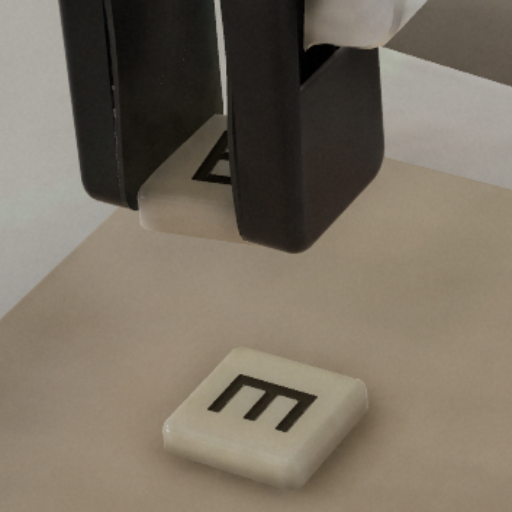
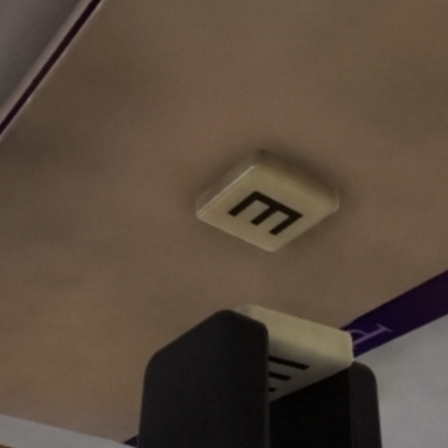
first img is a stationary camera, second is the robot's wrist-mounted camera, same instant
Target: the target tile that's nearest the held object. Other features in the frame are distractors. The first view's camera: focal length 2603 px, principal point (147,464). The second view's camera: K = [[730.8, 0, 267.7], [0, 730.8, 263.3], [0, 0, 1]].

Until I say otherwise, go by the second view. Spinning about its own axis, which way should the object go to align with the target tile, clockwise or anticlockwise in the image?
It should go clockwise.
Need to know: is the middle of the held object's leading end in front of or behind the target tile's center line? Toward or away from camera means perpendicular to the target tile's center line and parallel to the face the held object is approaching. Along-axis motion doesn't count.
in front
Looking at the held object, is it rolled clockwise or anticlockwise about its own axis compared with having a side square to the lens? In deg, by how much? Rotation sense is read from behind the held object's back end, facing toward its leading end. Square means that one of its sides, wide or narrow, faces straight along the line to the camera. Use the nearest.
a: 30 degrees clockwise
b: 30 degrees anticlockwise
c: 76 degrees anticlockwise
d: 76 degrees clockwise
a
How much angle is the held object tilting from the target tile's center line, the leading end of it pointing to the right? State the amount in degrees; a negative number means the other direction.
+1
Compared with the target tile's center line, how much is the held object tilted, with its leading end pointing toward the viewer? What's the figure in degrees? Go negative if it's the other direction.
0
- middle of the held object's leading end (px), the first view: (243,196)
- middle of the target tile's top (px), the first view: (264,402)
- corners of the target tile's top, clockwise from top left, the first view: (236,340), (372,379), (295,468), (155,425)
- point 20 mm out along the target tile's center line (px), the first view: (254,266)
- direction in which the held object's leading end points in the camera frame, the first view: [0.10, 0.78, 0.62]
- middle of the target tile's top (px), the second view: (267,213)
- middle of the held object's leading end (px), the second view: (268,344)
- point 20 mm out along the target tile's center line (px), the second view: (268,311)
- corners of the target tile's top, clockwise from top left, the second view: (191,218), (259,162), (344,208), (273,256)
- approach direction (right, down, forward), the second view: [-0.01, -0.84, 0.55]
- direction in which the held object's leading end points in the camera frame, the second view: [0.00, -0.84, 0.55]
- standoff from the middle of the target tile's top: 27.7 mm
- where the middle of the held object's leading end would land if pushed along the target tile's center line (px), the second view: (265,201)
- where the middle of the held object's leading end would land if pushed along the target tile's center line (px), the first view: (258,386)
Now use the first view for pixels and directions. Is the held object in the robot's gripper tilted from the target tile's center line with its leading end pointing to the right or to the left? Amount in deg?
right, 1 degree
